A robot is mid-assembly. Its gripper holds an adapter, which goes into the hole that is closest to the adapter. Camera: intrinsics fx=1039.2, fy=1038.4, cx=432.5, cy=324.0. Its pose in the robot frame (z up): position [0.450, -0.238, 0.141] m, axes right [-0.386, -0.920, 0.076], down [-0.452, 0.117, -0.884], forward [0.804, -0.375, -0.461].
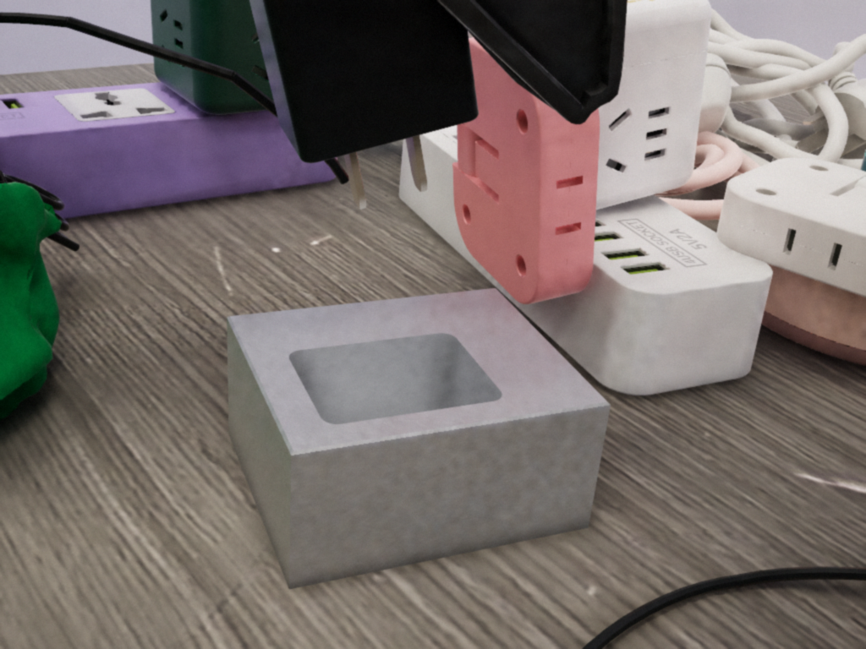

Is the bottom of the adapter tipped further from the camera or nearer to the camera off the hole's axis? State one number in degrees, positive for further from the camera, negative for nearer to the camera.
+4
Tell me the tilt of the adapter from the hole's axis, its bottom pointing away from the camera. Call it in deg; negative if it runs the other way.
+4
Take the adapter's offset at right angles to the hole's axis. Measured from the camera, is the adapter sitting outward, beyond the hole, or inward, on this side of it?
Outward
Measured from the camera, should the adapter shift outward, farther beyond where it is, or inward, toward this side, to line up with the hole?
Inward
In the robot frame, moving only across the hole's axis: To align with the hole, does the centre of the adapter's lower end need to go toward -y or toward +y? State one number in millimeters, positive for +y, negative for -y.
+1
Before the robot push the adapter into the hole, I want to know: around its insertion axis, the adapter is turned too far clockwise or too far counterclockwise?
Too far clockwise
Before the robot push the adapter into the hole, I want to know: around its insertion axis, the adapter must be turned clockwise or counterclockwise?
Counterclockwise
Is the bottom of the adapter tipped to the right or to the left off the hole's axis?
right
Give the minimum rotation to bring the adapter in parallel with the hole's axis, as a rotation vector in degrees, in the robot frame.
[14, -1, 0]
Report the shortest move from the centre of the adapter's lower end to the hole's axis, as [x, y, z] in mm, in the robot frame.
[-9.7, 0.9, 0.0]
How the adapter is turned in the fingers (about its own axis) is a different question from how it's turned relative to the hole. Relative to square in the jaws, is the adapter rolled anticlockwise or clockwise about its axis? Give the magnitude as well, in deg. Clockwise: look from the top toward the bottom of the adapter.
anticlockwise, 1 degree
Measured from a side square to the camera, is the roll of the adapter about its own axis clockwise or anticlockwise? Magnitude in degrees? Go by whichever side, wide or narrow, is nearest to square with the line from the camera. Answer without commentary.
anticlockwise, 12 degrees
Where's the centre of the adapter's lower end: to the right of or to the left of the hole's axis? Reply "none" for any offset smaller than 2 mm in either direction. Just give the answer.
left
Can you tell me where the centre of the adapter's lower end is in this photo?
(391, 197)
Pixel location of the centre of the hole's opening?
(393, 374)
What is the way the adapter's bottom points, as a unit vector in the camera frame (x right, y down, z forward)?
[0.15, 0.84, 0.52]
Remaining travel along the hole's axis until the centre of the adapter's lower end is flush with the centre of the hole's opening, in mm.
35 mm
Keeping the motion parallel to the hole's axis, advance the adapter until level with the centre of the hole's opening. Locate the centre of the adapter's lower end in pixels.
(381, 352)
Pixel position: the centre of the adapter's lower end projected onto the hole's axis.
(404, 215)
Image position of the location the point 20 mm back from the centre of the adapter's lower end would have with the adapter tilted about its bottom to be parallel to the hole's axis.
(397, 98)
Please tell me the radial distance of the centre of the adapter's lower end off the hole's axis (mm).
10 mm
